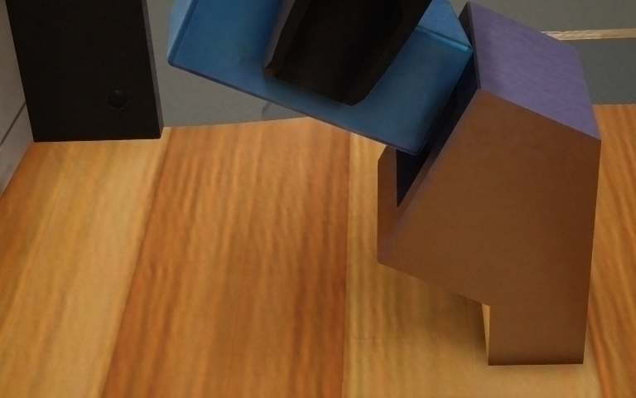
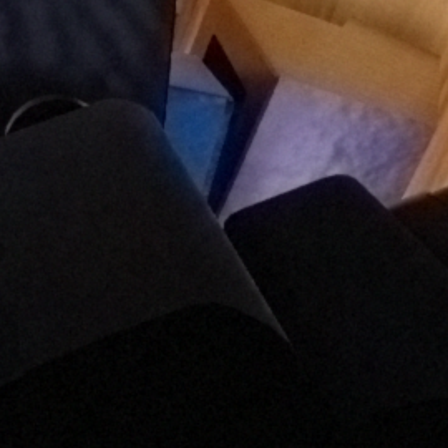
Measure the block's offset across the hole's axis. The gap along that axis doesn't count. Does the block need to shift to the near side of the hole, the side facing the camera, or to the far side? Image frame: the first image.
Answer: far
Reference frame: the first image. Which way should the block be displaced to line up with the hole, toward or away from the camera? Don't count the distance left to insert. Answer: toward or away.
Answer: away
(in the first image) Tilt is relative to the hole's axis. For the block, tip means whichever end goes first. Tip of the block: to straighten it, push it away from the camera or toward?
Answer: Toward
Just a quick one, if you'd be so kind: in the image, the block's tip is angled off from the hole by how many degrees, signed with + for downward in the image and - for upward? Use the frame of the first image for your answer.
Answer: -2°
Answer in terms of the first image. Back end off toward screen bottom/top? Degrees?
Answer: Toward screen bottom, 2°
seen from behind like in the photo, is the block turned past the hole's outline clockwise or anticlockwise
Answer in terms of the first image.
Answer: anticlockwise
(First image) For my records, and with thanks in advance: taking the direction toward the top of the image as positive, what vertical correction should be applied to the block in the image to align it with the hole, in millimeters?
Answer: -10.7 mm
